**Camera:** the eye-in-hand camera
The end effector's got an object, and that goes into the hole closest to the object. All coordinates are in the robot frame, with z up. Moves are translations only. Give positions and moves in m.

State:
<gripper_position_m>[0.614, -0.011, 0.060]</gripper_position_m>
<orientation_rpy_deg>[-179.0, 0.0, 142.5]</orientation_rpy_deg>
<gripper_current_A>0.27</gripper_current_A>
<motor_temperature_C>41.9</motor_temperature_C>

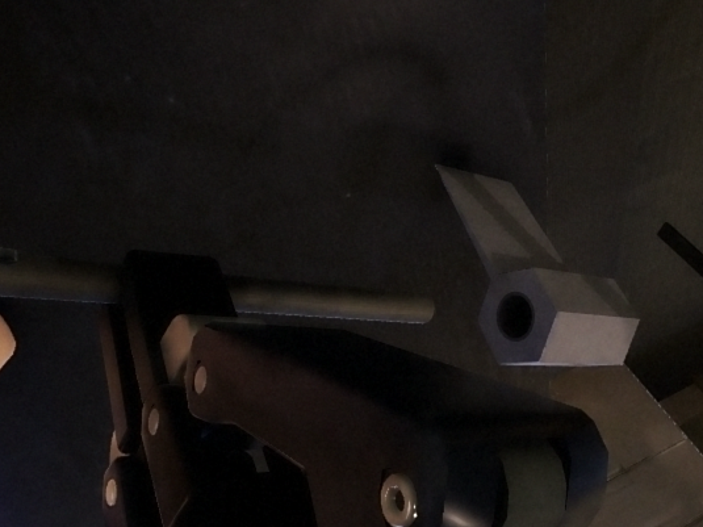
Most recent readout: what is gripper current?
0.27 A
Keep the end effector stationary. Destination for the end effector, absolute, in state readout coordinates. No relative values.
[0.614, -0.011, 0.060]
